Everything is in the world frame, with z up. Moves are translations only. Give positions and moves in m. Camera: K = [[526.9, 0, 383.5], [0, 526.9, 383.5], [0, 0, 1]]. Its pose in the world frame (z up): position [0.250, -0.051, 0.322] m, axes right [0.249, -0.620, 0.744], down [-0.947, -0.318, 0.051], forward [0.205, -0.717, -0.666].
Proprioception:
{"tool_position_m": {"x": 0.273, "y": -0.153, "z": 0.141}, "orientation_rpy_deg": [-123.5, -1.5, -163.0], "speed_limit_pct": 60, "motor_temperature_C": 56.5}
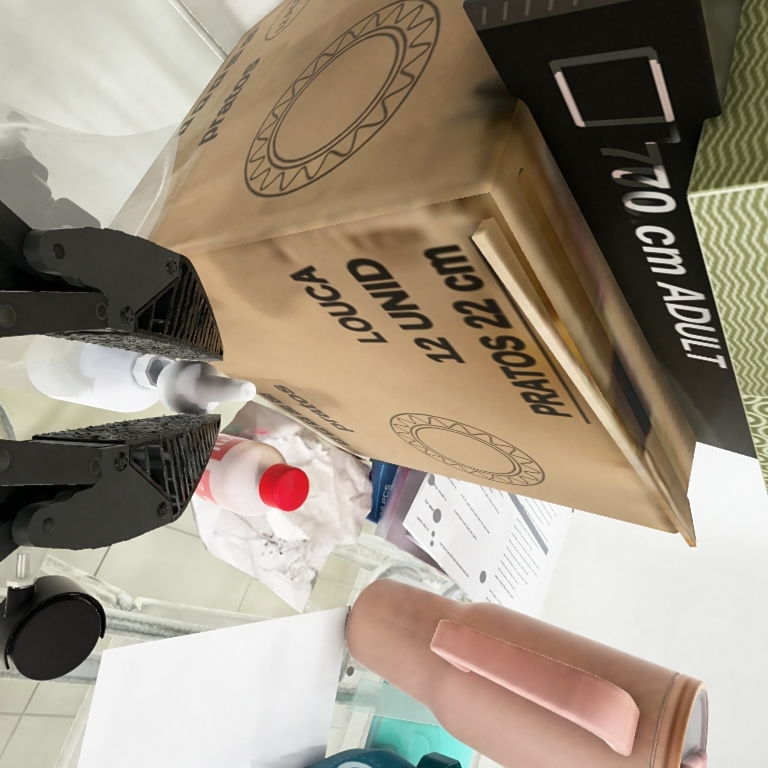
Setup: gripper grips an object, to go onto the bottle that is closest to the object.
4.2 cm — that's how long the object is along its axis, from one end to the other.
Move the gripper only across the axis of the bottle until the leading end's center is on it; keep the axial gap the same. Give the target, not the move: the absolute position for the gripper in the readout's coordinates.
{"x": 0.279, "y": -0.155, "z": 0.141}
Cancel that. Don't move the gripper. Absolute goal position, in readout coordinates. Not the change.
{"x": 0.273, "y": -0.153, "z": 0.141}
